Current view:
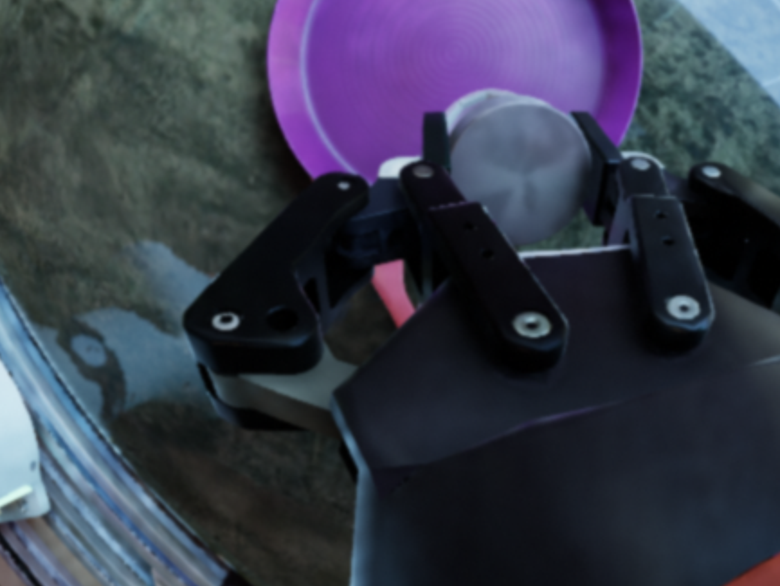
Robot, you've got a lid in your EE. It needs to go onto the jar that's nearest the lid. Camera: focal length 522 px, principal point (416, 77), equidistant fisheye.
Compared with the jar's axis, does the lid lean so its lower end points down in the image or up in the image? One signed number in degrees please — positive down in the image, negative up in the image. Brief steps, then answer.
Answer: Lower end at (511, 163)
10 mm back along its center line: (517, 172)
If it were straight, that would be at (514, 162)
The difference has a component of 10.0 px down in the image
At about 3.45 px/mm, that's 10.0 / 3.45 = 2.9 mm
Its tail end leans asin(2.9 / 10) = 17° that way, so its lower end points up in the image
So: -17

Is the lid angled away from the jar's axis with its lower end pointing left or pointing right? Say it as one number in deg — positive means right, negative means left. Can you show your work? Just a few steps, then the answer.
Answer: Lower end at (511, 163)
10 mm back along its center line: (517, 172)
If it were straight, that would be at (514, 162)
The difference has a component of 2.8 px right
At about 3.43 px/mm, that's 2.8 / 3.43 = 0.8 mm
Its tail end leans asin(0.8 / 10) = 5° that way, so its lower end points left
So: -5

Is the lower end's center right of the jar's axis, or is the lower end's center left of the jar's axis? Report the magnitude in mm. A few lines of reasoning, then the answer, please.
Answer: Lower end at (511, 163), jar at (494, 146)
Gap along the axis ≈ 7.6 mm
Pushed straight on, it lands at (509, 164)
Its miss has a component of 14.2 px right
Scale that way ≈ 3.08 px/mm
Offset = 14.2 / 3.08 = 4.6 mm
So: right, 4.6 mm

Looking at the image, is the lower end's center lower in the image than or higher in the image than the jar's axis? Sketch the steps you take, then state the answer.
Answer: Lower end at (511, 163), jar at (494, 146)
Gap along the axis ≈ 7.6 mm
Pushed straight on, it lands at (509, 164)
Its miss has a component of 19.0 px down in the image
Scale that way ≈ 3.09 px/mm
Offset = 19.0 / 3.09 = 6.1 mm
So: lower

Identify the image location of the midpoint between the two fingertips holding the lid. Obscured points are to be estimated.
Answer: (503, 139)

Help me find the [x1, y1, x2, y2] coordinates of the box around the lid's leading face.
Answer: [442, 95, 577, 228]

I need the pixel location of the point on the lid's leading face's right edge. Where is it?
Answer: (577, 160)

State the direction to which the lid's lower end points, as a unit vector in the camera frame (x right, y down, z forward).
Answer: [0.00, -0.09, 1.00]
